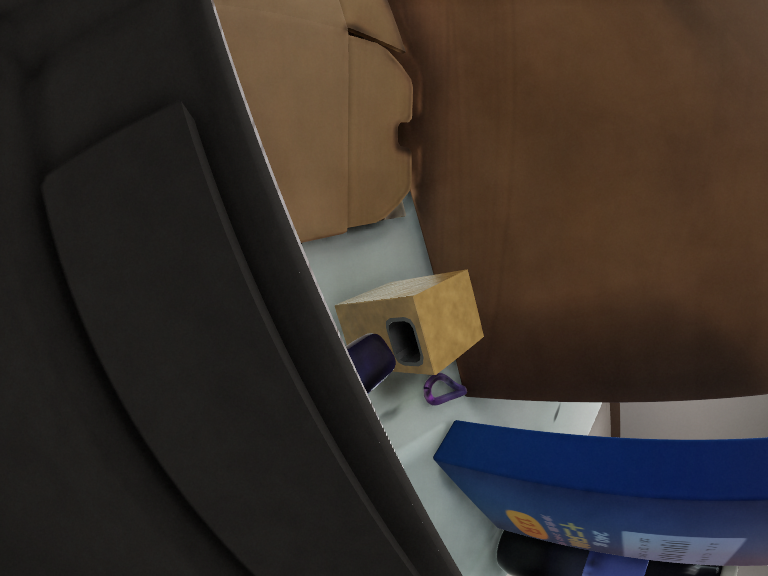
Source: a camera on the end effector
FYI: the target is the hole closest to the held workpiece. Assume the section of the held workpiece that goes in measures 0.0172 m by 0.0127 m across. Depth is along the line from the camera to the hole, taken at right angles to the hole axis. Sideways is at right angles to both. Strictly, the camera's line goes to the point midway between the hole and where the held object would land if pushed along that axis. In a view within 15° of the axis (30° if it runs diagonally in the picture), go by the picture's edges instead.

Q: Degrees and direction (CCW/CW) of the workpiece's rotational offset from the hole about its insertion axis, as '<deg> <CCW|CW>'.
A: 18 CCW
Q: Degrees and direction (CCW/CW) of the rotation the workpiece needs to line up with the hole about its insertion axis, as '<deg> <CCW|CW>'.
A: 18 CW
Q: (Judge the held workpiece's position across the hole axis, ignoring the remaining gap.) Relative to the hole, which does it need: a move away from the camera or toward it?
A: away
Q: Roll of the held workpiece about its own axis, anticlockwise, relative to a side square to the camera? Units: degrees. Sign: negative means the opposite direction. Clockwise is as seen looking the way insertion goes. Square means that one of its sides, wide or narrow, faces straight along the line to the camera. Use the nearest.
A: -9
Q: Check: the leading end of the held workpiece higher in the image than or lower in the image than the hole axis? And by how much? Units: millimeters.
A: 2 mm higher
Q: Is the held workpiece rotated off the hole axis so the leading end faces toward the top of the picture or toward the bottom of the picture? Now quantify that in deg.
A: 8° up
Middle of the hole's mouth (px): (404, 342)
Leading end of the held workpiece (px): (380, 349)
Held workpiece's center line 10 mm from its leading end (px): (364, 363)
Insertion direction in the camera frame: [0.68, -0.29, 0.67]
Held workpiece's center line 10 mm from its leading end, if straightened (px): (360, 361)
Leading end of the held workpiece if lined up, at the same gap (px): (368, 363)
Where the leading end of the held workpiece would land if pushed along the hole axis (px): (417, 328)
